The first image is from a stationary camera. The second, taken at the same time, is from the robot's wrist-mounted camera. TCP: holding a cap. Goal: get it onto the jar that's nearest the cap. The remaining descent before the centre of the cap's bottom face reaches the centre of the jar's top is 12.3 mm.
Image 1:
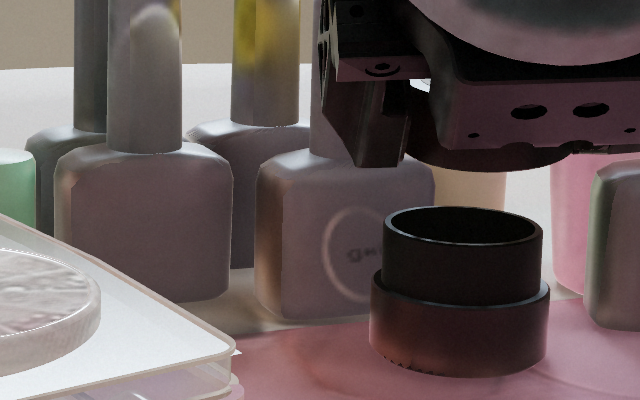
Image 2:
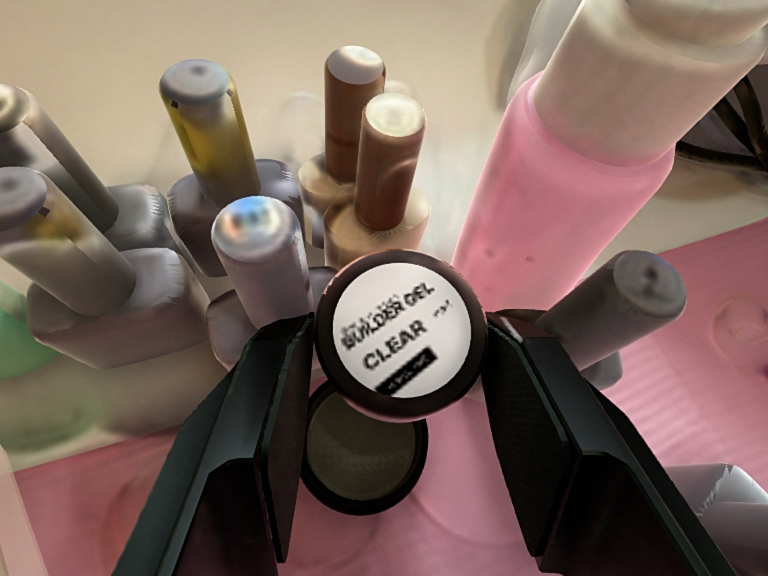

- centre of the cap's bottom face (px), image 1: [486, 145]
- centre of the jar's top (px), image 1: [463, 224]
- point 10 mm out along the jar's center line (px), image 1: [465, 176]
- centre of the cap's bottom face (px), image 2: [397, 342]
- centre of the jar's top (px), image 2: [363, 433]
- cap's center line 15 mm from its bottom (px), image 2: [402, 327]
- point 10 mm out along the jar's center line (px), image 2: [366, 428]
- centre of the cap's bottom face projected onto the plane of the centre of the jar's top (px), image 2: [391, 356]
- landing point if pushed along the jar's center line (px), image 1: [483, 201]

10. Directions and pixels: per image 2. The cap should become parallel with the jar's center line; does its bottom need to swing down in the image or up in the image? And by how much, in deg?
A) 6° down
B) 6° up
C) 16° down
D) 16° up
A

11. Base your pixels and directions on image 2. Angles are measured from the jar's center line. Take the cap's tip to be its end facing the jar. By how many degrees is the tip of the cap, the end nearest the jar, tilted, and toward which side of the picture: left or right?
3° to the right

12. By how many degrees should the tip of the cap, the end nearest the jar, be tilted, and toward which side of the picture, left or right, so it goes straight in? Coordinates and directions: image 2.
3° to the left

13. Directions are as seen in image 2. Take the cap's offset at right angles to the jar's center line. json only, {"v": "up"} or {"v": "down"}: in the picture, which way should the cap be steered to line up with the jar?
{"v": "down"}

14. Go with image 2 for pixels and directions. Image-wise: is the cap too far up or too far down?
Too far up

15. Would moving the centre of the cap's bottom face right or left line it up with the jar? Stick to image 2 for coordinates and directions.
left

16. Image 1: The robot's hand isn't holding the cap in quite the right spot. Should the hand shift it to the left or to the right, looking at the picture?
It should shift it to the left.

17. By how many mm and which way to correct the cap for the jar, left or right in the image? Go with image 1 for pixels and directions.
4.0 mm left
